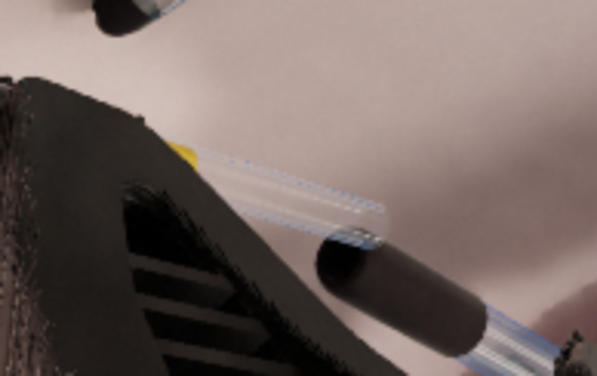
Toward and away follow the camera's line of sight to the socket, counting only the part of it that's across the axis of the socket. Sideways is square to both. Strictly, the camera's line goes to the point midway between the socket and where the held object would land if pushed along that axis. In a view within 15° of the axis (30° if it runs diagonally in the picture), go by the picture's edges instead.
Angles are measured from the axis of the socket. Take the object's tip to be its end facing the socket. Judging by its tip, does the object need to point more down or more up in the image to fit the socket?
down
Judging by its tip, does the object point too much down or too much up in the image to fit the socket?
up
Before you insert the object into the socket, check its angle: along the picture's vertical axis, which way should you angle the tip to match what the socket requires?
Down
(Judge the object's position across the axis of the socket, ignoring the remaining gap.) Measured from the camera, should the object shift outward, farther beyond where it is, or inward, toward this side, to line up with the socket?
Outward
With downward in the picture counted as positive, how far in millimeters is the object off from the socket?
-5.2 mm
